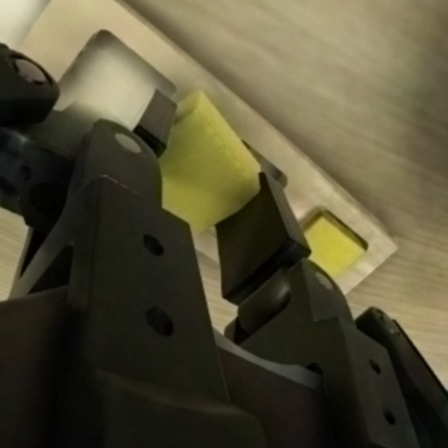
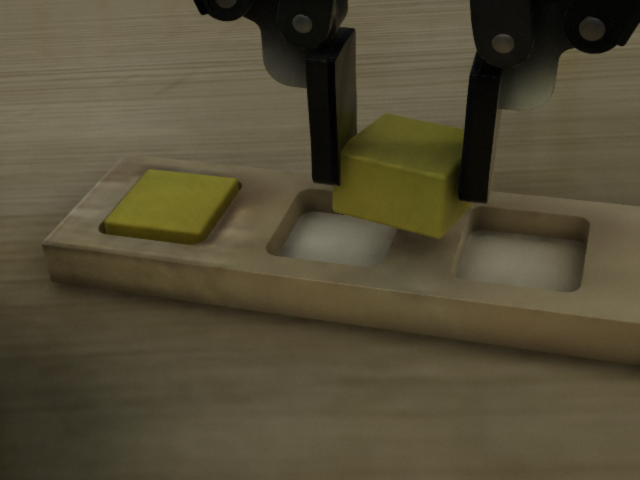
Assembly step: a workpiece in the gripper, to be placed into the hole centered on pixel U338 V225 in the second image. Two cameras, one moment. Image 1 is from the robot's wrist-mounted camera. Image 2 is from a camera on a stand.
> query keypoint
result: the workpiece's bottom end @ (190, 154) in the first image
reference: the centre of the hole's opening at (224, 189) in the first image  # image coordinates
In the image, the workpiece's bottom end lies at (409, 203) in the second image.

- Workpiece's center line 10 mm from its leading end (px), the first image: (187, 171)
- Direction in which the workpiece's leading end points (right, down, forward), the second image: [-0.01, 0.88, 0.48]
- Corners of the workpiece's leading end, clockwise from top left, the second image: (330, 212), (381, 169), (484, 193), (440, 241)
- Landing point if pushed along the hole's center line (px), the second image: (409, 249)
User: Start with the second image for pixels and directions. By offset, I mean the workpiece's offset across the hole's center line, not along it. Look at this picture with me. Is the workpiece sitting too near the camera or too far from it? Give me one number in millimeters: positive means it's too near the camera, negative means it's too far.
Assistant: +13.2 mm
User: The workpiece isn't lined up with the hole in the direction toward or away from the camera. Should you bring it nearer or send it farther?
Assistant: Farther
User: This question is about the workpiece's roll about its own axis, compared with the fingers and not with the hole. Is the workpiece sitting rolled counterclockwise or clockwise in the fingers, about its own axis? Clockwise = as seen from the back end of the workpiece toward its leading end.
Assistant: Clockwise
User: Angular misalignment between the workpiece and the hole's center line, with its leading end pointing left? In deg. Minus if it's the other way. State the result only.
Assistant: 4
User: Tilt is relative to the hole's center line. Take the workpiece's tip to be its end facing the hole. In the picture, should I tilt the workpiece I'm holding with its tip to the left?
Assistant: No
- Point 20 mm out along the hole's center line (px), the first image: (230, 220)
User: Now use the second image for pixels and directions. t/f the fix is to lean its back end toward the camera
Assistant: true
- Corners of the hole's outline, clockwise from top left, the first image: (223, 124), (292, 180), (225, 245), (155, 197)
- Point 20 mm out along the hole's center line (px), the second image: (335, 163)
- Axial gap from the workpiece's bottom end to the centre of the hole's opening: 14.7 mm
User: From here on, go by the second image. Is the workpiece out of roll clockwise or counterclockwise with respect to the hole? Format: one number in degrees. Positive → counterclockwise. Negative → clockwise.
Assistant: -12
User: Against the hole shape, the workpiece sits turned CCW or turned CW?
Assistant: CW
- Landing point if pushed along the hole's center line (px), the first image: (190, 137)
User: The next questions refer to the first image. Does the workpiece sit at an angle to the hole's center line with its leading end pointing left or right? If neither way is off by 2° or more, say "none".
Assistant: Right
